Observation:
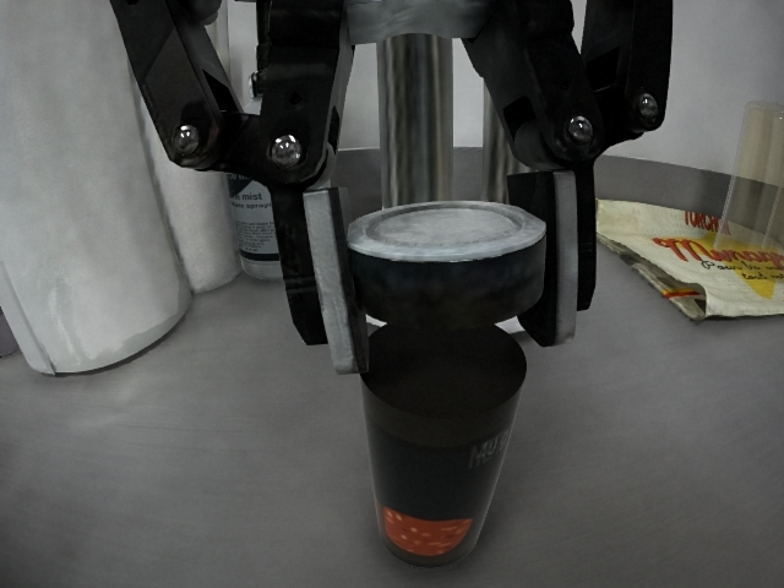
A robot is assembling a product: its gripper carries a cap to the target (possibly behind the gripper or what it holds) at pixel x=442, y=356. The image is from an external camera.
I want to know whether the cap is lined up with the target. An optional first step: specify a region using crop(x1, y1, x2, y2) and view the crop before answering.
crop(310, 190, 640, 520)
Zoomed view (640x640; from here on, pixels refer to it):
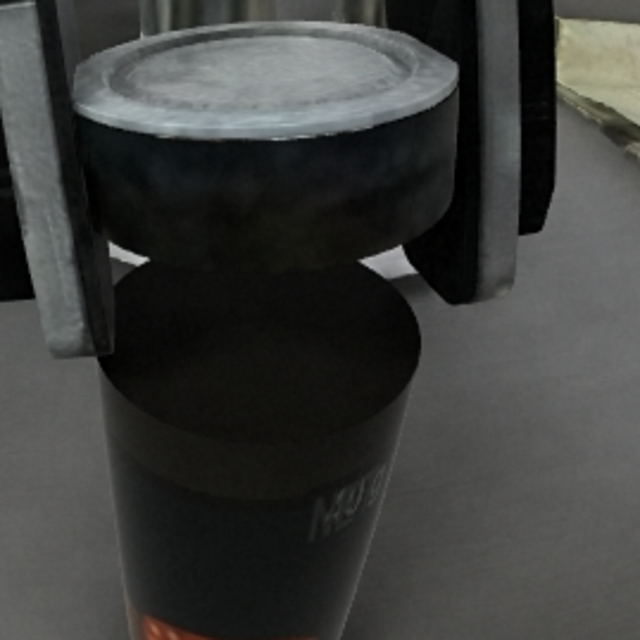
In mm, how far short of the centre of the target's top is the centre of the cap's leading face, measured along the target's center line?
19.6 mm
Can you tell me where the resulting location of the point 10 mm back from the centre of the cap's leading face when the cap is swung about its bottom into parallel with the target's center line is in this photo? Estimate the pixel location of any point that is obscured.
(268, 89)
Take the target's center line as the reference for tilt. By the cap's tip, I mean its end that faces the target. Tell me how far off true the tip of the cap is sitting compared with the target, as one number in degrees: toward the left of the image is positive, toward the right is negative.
-4°
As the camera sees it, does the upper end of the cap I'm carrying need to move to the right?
Yes
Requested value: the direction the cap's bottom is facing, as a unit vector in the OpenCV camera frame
[0.09, 0.90, 0.42]
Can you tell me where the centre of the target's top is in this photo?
(258, 322)
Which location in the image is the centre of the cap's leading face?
(265, 176)
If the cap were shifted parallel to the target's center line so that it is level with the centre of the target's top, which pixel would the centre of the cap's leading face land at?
(258, 321)
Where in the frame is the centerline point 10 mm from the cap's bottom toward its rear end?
(261, 87)
